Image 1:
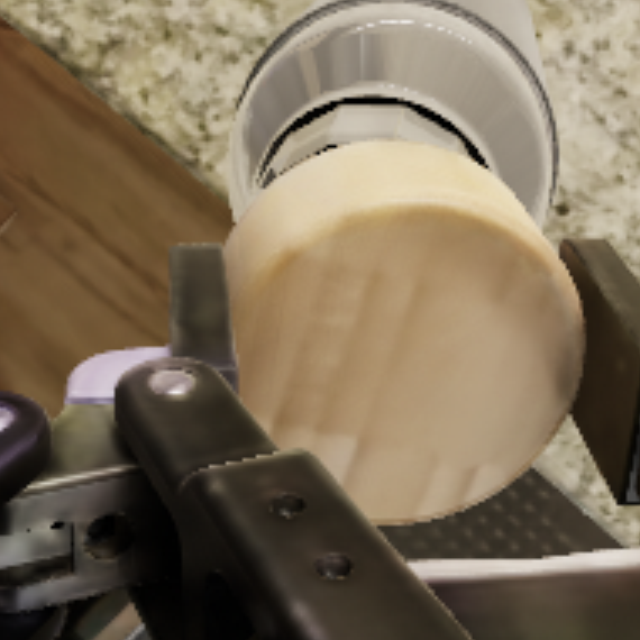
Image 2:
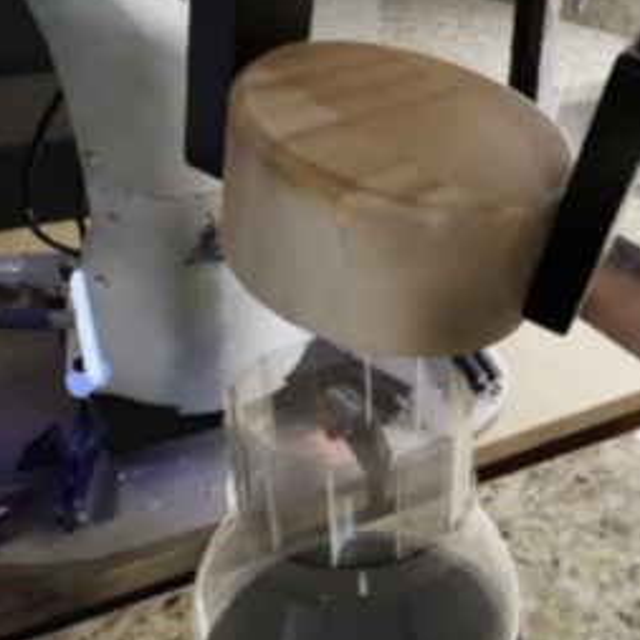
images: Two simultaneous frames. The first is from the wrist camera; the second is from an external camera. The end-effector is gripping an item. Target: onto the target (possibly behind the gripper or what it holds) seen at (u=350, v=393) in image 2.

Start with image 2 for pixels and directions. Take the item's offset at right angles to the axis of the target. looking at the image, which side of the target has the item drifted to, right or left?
right
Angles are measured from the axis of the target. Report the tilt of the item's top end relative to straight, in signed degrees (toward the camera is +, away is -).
+10°
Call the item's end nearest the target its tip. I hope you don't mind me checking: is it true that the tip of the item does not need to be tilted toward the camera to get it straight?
No
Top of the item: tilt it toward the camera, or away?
Away
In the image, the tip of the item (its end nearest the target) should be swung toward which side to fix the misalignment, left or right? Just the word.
right
